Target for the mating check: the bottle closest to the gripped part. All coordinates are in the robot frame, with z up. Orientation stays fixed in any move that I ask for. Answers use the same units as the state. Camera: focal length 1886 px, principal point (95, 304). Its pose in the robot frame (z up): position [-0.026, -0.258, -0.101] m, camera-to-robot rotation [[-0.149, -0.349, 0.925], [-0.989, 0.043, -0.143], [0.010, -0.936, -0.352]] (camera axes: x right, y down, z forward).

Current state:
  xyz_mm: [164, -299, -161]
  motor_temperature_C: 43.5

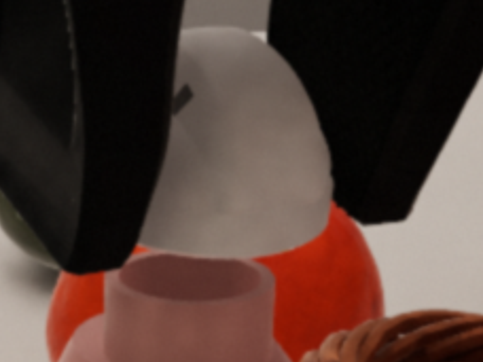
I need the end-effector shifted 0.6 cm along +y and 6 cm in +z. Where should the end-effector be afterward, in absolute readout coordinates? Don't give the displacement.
[164, -293, -101]
